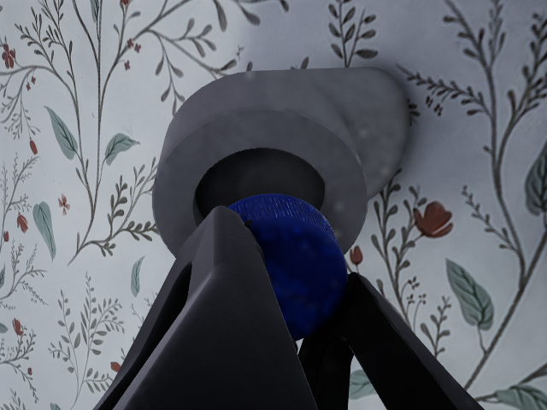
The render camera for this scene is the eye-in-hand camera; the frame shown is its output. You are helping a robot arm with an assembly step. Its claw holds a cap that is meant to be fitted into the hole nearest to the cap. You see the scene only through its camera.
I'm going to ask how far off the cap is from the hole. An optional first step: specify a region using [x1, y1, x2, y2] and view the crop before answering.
[100, 80, 380, 360]
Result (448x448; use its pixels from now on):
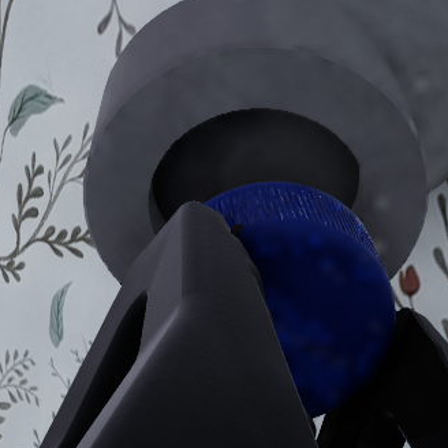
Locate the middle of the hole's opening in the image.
[258, 206]
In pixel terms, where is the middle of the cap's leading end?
[268, 284]
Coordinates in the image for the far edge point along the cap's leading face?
[276, 376]
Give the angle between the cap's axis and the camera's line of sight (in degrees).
30°
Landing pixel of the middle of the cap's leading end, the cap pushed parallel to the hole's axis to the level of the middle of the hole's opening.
[263, 223]
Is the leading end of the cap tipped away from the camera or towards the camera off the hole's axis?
Away
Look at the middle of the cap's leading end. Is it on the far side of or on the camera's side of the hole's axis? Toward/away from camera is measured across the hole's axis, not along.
Far side
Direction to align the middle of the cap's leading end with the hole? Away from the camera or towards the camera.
Towards
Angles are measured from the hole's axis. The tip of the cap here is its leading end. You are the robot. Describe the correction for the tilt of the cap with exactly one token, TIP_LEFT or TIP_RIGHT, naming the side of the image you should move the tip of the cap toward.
TIP_RIGHT
